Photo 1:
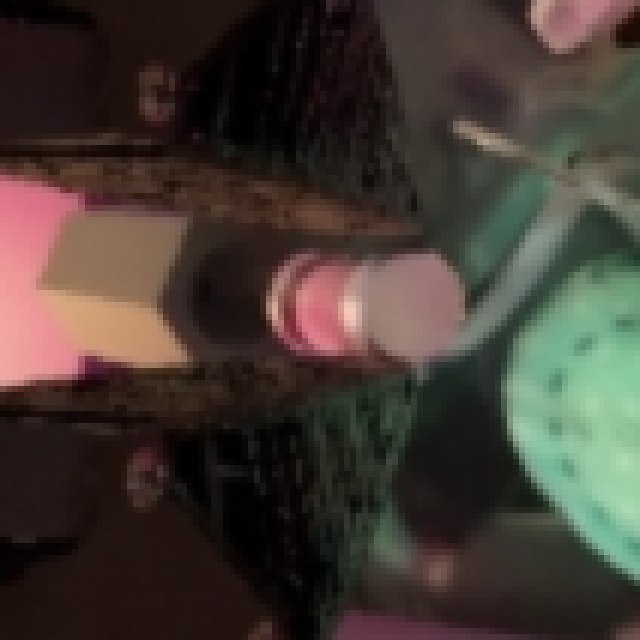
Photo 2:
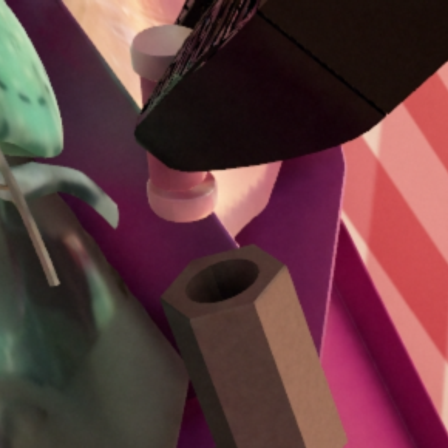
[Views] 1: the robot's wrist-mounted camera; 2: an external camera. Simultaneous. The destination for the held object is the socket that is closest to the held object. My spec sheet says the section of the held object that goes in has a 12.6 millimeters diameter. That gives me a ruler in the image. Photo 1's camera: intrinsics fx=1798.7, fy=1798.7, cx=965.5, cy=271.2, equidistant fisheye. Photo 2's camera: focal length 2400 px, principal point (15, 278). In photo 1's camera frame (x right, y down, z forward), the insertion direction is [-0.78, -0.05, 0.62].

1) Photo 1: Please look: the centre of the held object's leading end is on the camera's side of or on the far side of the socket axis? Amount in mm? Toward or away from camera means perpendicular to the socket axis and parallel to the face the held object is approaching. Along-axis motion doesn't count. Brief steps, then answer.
Photo 1: leading end at (314, 302), socket at (236, 295)
Photo 2: leading end at (183, 205), socket at (222, 280)
Let g be the gap along the axis, d the offset away from photo 1's camera, and s the offset downward in photo 1
s ≈ -0.4 mm
In photo 1 it looks 9.8 mm out along the axis: 0.48 g + 0.88 d = 9.8
In photo 2 it looks 15.0 mm out along the axis: 0.87 g + 0.21 d + 0.45 s = 15.0
Solving: g = 17.0 mm, d = 1.9 mm
=> 1.9 mm to the far side
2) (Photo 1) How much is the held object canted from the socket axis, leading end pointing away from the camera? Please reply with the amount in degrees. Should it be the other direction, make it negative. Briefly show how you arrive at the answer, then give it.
Leading end at (314, 302)
30 mm back along its center line: (387, 318)
If it were straight, that would be at (453, 320)
The difference has a component of 60.2 px towards the camera
At about 7.48 px/mm, that's 60.2 / 7.48 = 8.0 mm
Its tail end leans asin(8.0 / 30) = 15° that way, so its leading end points away from the camera
=> 15
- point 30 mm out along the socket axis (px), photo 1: (357, 311)
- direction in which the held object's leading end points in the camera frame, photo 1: [-0.59, -0.04, 0.81]
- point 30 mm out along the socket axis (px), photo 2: (171, 142)
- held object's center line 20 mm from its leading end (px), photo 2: (179, 108)
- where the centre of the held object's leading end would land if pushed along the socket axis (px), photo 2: (212, 283)
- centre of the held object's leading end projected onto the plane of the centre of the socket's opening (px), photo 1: (248, 293)
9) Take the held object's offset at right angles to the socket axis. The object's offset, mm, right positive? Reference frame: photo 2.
-1.8 mm
